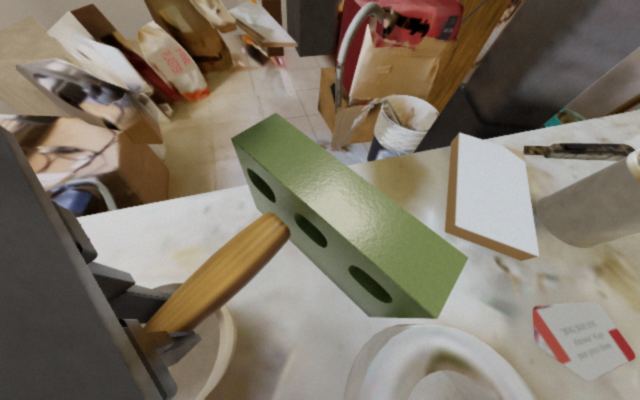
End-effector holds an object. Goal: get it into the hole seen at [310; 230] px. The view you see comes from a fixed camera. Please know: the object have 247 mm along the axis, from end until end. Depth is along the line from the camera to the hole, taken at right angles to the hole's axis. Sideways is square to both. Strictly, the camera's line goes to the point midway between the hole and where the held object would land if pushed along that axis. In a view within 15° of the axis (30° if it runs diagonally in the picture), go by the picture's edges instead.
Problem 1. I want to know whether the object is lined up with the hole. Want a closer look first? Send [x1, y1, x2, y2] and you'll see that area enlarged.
[120, 150, 360, 390]
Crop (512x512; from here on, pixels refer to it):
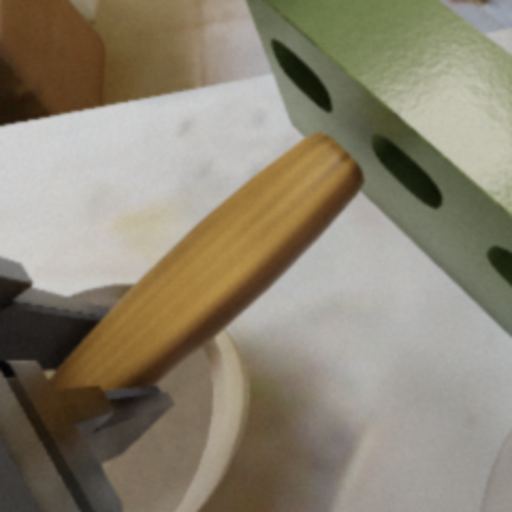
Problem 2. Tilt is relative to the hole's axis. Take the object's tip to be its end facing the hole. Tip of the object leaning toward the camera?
Yes
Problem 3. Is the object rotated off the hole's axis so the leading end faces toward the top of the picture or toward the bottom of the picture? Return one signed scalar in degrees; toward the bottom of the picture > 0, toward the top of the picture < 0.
-1
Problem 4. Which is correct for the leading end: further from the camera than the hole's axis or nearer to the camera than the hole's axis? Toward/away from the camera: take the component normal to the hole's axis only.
Further
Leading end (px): (344, 154)
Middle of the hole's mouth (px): (405, 171)
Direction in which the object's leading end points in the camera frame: [0.68, -0.65, 0.35]
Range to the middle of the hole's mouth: 14.5 cm
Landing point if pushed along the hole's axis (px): (362, 138)
